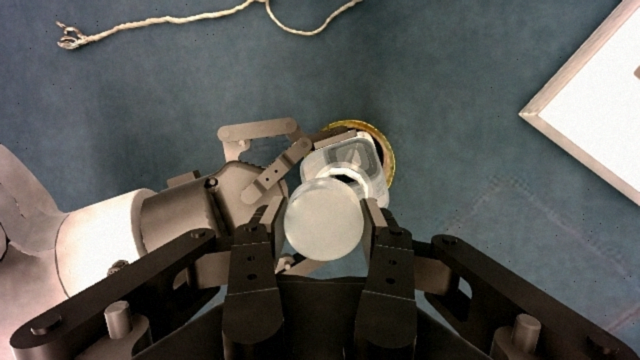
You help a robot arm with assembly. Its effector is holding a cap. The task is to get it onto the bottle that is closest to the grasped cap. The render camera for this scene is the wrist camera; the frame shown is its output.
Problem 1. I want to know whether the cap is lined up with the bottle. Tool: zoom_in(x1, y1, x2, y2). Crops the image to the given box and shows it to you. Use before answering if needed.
zoom_in(250, 130, 410, 290)
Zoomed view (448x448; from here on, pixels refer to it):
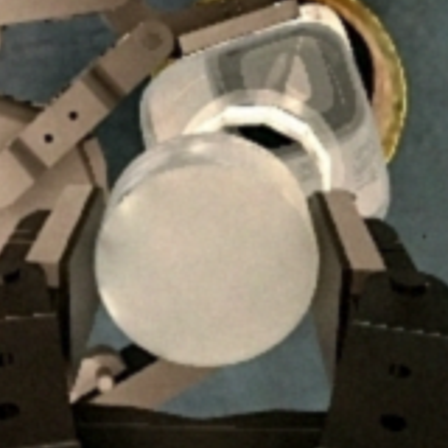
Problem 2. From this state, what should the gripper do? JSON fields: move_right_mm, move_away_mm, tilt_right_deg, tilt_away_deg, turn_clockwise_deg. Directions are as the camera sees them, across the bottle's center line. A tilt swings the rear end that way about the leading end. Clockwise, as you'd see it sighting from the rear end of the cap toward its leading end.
{"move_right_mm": 5.4, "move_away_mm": -6.0, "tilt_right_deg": -8, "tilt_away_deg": -2, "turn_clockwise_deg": 0}
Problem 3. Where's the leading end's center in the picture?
[207, 230]
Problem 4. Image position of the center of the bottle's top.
[248, 197]
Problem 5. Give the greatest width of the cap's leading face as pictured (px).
205
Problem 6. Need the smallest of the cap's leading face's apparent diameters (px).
190
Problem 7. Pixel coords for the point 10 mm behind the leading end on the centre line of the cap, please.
[206, 251]
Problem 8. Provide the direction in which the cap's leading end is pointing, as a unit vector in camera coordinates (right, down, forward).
[0.03, -0.28, 0.96]
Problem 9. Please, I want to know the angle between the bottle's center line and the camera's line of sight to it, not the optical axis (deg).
16
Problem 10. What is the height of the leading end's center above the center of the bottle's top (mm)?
12
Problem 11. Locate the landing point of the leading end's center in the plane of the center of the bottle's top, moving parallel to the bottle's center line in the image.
[214, 213]
